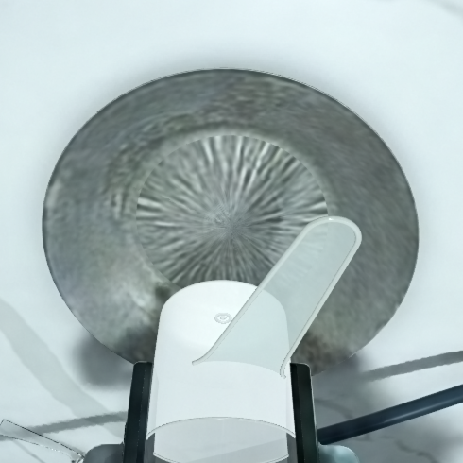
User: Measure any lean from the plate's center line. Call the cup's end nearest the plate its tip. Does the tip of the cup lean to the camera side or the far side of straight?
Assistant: It leans to the camera side, by 13°.

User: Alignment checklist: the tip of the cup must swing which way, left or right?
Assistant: right

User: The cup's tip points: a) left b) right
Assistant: a

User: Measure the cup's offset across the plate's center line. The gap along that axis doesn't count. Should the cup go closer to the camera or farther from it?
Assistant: Closer

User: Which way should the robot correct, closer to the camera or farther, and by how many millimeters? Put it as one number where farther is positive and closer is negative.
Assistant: -17.9 mm
